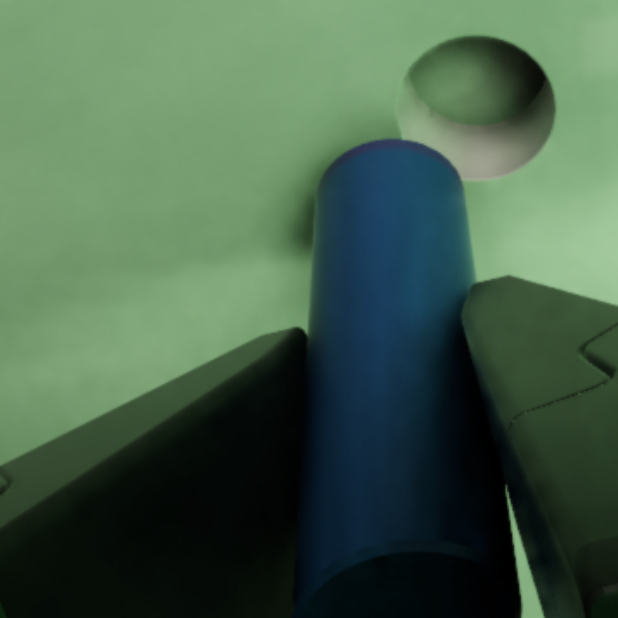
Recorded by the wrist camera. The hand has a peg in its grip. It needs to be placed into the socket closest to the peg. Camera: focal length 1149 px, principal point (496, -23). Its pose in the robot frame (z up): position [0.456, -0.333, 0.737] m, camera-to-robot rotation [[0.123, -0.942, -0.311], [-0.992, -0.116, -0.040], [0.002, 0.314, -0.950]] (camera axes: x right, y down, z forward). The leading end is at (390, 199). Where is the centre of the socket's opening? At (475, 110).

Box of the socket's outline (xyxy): [397, 37, 553, 180]
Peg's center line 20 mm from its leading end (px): (395, 328)
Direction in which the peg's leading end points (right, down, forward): [-0.10, -0.42, 0.90]
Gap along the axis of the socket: 2.2 mm
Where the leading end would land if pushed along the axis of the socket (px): (392, 189)
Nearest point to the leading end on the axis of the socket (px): (475, 118)
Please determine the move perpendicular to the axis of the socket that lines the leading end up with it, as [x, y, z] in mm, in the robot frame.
[10.6, -8.0, 0.0]
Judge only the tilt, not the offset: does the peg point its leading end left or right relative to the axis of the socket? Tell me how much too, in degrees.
7° left
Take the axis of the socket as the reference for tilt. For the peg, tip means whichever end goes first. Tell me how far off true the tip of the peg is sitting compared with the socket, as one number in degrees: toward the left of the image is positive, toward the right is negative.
7°
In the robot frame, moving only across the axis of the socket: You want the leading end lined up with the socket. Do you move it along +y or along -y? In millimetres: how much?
8.0 mm -y
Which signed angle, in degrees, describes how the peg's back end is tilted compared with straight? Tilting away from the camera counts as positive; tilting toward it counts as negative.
+6°
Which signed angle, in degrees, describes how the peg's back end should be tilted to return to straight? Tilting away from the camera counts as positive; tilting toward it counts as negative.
-6°
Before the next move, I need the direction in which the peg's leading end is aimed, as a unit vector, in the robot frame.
[0.11, 0.12, -0.99]
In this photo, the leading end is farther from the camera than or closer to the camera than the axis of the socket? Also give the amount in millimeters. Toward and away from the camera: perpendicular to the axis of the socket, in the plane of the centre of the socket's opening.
10.5 mm farther
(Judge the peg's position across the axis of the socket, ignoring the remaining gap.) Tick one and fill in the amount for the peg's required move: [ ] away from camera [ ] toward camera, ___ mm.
Toward camera, 10.5 mm
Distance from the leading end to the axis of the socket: 13.3 mm
